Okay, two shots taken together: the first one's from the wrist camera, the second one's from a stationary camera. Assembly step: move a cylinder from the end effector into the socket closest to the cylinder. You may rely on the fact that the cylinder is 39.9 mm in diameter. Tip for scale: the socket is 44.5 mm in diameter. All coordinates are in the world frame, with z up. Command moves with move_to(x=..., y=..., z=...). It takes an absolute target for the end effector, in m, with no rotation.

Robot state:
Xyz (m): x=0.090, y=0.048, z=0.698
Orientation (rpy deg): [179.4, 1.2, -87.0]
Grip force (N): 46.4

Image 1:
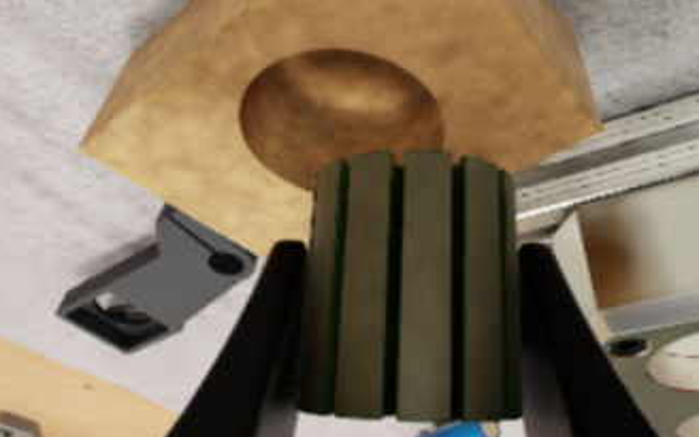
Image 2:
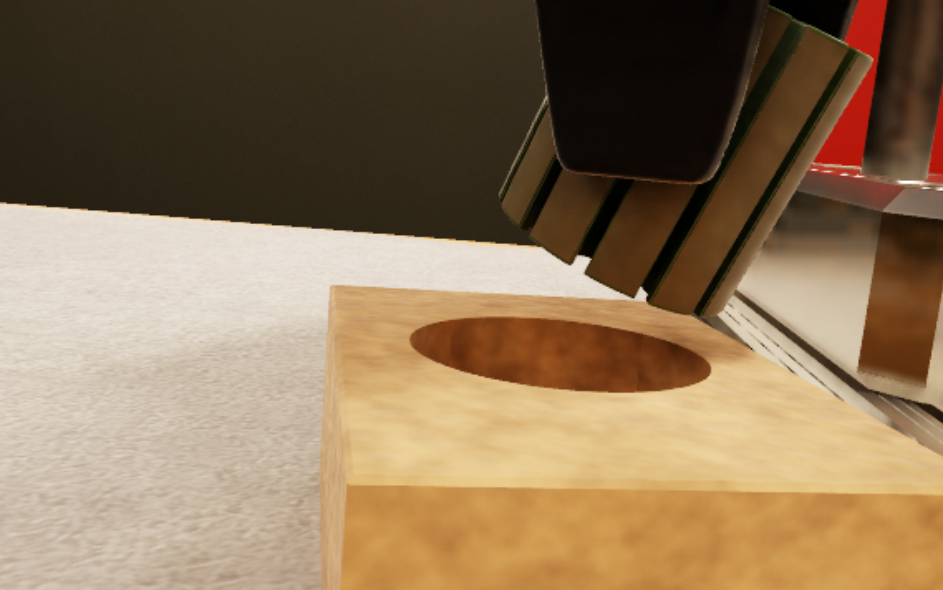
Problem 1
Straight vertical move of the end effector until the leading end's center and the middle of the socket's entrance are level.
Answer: move_to(x=0.090, y=0.048, z=0.684)

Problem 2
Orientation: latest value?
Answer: [179.4, 1.2, -87.0]
